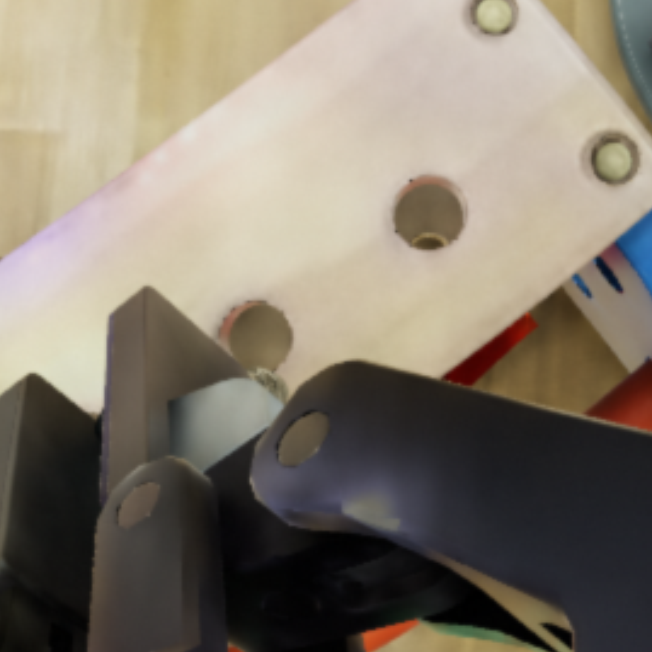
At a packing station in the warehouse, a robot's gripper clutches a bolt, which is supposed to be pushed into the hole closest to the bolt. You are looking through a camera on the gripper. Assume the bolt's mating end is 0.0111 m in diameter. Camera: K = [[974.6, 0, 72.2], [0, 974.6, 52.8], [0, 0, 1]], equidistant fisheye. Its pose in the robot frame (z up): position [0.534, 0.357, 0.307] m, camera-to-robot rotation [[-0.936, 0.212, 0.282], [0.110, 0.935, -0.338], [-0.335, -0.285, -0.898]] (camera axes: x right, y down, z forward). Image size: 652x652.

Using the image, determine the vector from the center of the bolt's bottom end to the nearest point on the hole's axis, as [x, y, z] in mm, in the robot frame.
[2.0, -10.6, 0.0]

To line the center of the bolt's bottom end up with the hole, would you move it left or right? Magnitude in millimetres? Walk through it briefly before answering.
Leading end at (267, 392), hole at (255, 338)
Gap along the axis ≈ 6.7 mm
Pushed straight in, it lands at (272, 391)
Its miss has a component of 16.8 px right
Scale that way ≈ 5.19 px/mm
Offset = 16.8 / 5.19 = 3.2 mm
Final answer: left, 3.2 mm

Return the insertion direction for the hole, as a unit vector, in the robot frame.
[0.00, 0.00, -1.00]

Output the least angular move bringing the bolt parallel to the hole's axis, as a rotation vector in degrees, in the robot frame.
[3, -10, 0]

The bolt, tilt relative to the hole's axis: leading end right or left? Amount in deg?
Unclear from this view: probably between 3° left and 59° right. A closer look or another angle would help.

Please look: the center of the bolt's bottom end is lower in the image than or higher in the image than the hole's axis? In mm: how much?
lower, 10.3 mm

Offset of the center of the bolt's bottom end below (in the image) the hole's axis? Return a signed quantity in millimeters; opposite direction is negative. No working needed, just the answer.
+10.3

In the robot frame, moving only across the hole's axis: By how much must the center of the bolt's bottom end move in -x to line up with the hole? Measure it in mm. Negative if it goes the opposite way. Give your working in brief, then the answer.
Move right ≈ -3.2 mm, along [-0.99, 0.12, 0.00]
Move down in the image ≈ -10.3 mm, along [0.12, 0.99, 0.00]
x: -3.2 × -0.99 + -10.3 × 0.12 = 1.9 mm
Final answer: -1.9

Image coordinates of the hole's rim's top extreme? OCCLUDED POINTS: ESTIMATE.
(254, 301)

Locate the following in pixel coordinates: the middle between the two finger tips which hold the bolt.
(123, 387)

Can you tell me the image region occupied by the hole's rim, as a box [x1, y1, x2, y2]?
[219, 301, 291, 375]

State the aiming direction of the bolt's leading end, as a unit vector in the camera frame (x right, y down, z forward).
[0.48, 0.19, 0.86]

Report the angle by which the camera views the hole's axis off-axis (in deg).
9°

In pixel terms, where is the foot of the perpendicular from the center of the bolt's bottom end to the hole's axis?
(249, 338)
